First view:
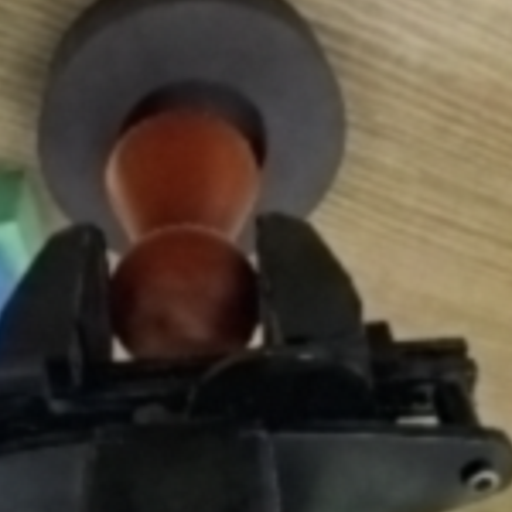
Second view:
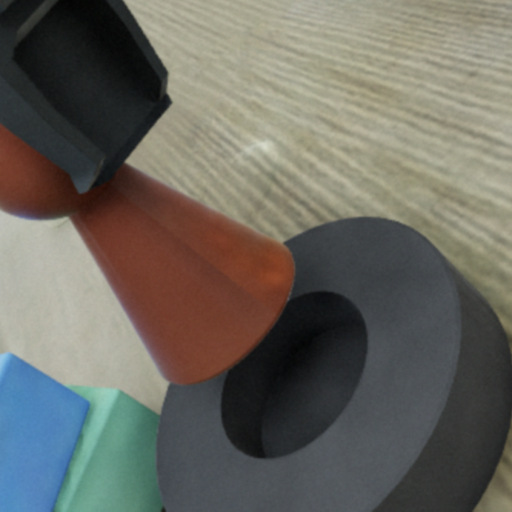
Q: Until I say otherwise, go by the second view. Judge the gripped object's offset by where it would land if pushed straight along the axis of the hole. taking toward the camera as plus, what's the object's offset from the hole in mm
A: -5 mm

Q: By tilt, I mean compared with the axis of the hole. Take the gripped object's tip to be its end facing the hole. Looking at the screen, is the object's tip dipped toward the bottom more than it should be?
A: Yes

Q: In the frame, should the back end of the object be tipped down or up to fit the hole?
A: down

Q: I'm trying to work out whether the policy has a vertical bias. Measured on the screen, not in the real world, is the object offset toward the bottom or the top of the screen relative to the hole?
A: Top

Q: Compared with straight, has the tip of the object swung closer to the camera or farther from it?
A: closer

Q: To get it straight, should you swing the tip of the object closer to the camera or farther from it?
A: farther
